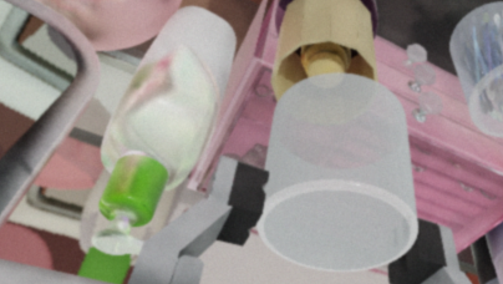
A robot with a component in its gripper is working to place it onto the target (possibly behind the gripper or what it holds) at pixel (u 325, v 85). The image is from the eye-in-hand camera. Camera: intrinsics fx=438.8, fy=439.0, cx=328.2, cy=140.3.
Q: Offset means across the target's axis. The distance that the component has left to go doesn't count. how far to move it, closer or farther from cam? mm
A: closer, 3 mm

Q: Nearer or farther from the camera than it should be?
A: farther

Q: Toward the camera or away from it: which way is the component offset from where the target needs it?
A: Away

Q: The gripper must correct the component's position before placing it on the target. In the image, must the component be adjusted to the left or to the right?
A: To the left

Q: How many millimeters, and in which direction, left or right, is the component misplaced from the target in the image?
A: 5 mm, right

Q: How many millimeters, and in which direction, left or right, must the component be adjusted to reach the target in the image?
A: 5 mm, left

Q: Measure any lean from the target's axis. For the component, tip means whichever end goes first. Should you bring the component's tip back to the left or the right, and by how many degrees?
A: The left, 1.9°

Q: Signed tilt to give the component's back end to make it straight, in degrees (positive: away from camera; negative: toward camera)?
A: -2.7°
